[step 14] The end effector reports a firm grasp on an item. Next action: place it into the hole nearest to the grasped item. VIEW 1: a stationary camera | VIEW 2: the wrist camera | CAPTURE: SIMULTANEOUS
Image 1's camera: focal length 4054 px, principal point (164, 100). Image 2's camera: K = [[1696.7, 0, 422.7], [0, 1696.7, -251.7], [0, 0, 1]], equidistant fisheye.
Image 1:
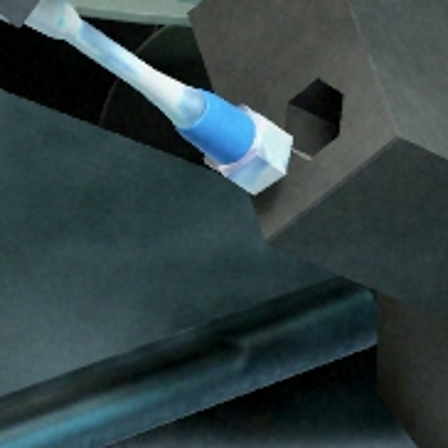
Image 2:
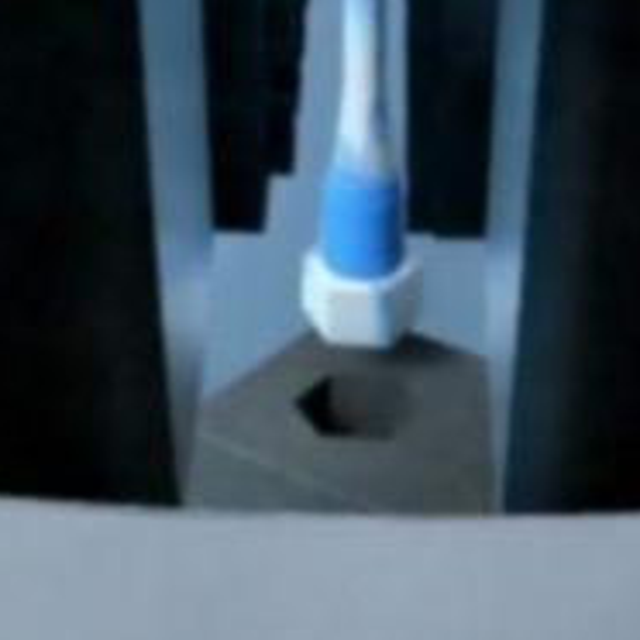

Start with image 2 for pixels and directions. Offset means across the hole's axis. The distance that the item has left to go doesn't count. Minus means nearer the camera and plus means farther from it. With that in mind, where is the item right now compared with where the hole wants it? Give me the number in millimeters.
+6.9 mm
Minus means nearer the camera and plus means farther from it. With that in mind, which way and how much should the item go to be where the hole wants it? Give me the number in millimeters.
-6.9 mm
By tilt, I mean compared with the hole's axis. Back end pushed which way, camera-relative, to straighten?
Away from the camera.
